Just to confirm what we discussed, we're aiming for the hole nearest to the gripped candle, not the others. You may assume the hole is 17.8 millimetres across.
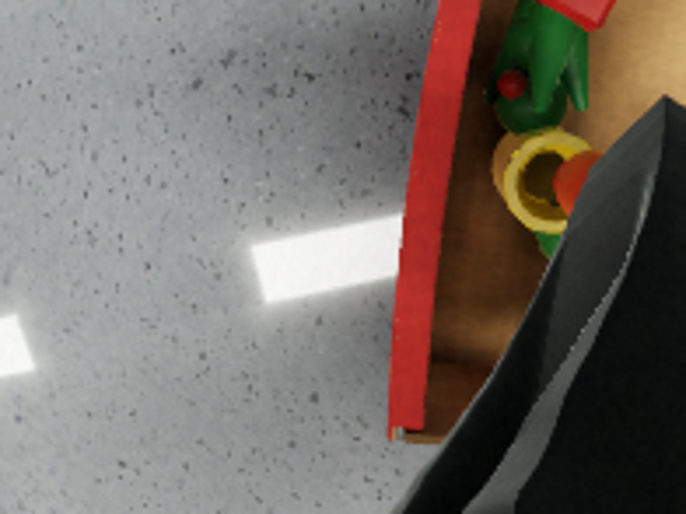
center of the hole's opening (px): (554, 183)
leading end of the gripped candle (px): (577, 181)
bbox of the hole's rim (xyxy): [516, 144, 592, 221]
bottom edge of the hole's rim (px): (556, 222)
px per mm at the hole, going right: 4.2
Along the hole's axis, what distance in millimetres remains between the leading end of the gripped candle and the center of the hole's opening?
Can't tell exactly from nearly end-on: roughly 0 to 14 mm. A look from the side would settle it.
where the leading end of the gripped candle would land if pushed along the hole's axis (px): (575, 179)
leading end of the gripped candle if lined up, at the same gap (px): (556, 185)
